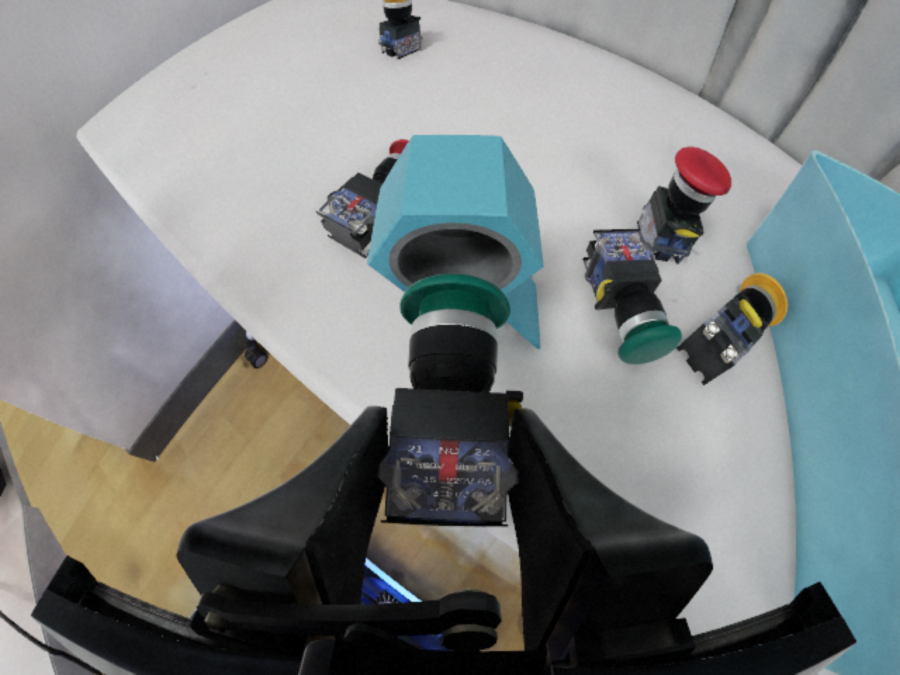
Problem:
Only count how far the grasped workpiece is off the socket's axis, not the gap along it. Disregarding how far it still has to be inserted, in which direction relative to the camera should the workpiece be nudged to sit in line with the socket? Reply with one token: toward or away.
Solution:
away
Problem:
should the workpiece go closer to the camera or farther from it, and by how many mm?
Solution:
farther from the camera, 3.4 mm
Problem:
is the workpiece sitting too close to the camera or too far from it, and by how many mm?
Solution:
too close to the camera, 3.4 mm
